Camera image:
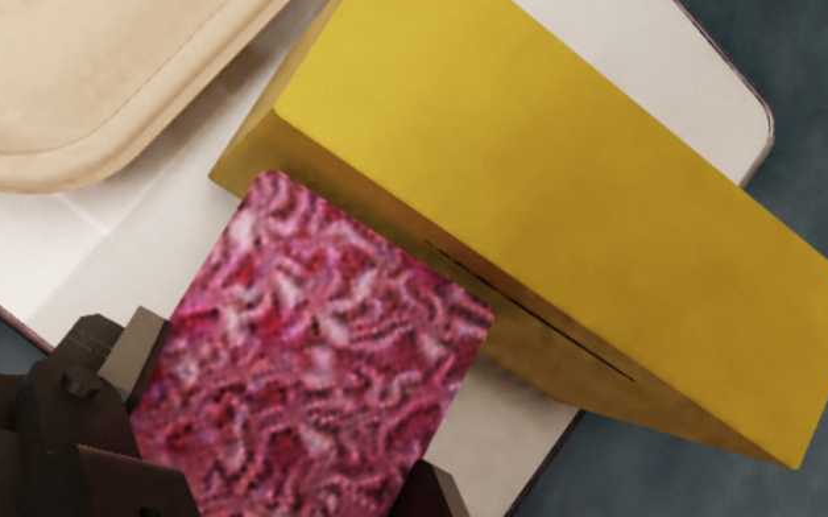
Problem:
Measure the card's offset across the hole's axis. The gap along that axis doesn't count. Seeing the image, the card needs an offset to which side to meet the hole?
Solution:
The right

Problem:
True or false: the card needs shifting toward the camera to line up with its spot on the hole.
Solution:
False

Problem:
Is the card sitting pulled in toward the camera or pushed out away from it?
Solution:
Pulled in toward the camera, 9.8 mm.

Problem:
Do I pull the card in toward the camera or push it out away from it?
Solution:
Push it out away from the camera, 9.8 mm.

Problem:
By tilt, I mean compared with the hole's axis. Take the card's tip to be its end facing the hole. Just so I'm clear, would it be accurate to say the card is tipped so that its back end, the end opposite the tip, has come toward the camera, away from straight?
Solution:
No

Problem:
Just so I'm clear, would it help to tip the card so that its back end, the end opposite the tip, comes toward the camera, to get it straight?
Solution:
Yes

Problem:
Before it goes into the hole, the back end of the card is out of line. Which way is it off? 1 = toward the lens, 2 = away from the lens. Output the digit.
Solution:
2
